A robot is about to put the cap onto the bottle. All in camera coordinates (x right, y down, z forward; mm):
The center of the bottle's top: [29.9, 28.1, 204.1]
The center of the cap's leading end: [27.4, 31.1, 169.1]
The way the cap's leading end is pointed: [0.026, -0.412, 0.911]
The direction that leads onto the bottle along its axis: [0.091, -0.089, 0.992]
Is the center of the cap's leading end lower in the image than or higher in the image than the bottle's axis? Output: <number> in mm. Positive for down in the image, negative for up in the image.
-0.1
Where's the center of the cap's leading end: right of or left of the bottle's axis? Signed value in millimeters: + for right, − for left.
+0.7
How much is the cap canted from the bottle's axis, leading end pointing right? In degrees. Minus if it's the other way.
-3
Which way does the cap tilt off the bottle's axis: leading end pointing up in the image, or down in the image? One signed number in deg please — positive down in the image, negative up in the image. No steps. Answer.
-19
